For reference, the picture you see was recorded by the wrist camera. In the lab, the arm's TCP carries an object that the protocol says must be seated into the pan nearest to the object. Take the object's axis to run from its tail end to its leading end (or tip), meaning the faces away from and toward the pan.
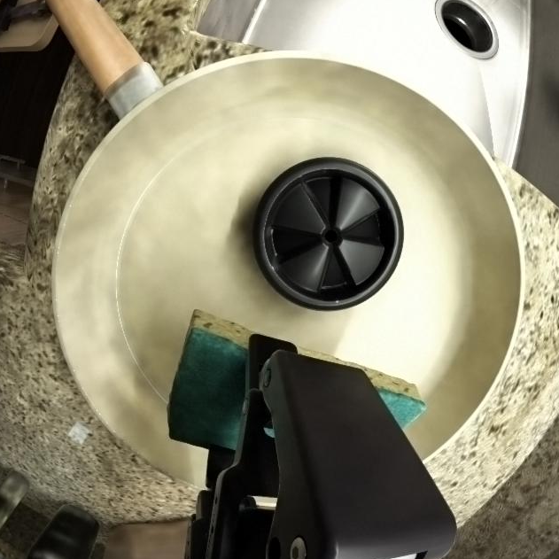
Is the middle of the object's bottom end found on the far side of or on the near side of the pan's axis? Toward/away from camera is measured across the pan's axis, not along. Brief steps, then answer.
Leading end at (286, 399), pan at (299, 344)
Gap along the axis ≈ 10.1 mm
Pushed straight in, it lands at (286, 388)
Its miss has a component of 42.8 px to the far side
Scale that way ≈ 1.61 px/mm
Offset = 42.8 / 1.61 = 26.6 mm
Final answer: Far side

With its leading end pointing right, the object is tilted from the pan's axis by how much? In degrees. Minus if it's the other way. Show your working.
Leading end at (286, 399)
10 mm back along its center line: (285, 413)
If it were straight, that would be at (287, 411)
The difference has a component of 1.7 px left
At about 2.05 px/mm, that's 1.7 / 2.05 = 0.8 mm
Its tail end leans asin(0.8 / 10) = 5° that way, so its leading end points right
Final answer: 5

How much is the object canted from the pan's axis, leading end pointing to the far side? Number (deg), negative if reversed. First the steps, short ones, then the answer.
Leading end at (286, 399)
10 mm back along its center line: (285, 413)
If it were straight, that would be at (287, 411)
The difference has a component of 1.8 px to the far side
At about 1.53 px/mm, that's 1.8 / 1.53 = 1.2 mm
Its tail end leans asin(1.2 / 10) = 7° that way, so its leading end points to the near side
Final answer: -7
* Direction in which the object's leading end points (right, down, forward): [0.13, -0.38, 0.92]
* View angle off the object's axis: 44°
